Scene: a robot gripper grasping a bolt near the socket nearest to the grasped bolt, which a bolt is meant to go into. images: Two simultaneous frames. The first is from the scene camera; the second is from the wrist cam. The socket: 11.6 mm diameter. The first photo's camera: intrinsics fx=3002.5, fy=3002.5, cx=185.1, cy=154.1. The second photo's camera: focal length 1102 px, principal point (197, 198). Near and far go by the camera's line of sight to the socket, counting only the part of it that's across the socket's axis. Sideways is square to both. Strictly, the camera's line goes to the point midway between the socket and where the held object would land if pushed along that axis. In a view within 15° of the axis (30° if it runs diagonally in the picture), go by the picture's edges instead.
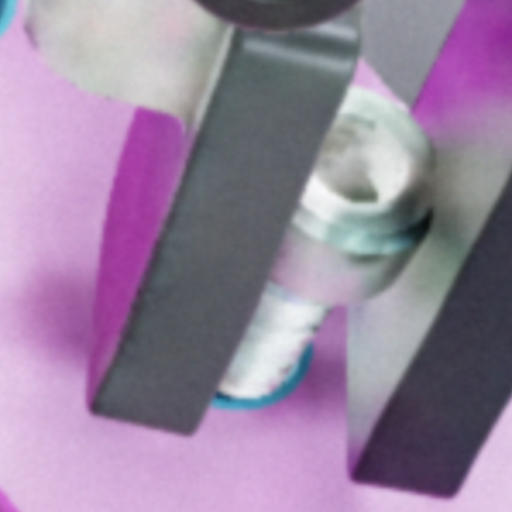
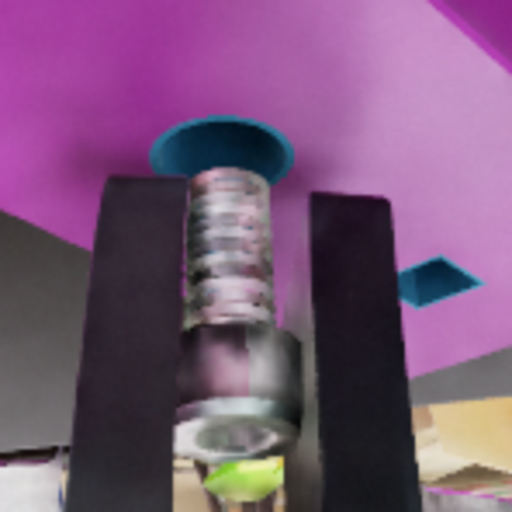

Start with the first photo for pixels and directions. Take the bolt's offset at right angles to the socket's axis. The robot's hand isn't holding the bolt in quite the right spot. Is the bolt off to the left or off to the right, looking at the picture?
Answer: It's off to the right.

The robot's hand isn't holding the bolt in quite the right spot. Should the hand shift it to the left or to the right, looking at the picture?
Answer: It should shift it to the left.

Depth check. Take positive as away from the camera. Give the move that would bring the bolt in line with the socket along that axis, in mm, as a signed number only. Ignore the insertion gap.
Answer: +2

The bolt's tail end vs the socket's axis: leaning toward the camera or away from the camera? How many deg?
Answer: Away, 1°

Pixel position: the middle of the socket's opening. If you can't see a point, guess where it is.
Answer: (223, 326)

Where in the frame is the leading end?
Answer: (236, 347)

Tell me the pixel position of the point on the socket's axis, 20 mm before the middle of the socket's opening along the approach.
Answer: (317, 169)

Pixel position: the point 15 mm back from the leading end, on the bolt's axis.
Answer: (310, 230)

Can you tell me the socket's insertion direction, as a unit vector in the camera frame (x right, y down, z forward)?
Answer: [-0.29, 0.55, 0.78]

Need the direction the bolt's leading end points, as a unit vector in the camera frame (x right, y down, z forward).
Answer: [-0.31, 0.55, 0.78]

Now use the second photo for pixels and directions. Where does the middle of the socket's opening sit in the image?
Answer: (221, 158)

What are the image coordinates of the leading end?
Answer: (226, 192)

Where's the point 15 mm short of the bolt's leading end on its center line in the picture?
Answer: (231, 342)

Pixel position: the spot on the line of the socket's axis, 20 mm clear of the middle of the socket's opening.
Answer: (224, 364)

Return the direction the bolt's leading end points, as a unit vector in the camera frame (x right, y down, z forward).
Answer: [-0.01, -0.85, 0.53]

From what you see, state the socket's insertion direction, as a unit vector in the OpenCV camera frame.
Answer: [0.00, -0.85, 0.53]

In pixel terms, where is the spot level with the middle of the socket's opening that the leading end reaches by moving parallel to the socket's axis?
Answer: (226, 175)

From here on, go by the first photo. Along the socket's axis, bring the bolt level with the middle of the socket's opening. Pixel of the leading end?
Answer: (228, 360)
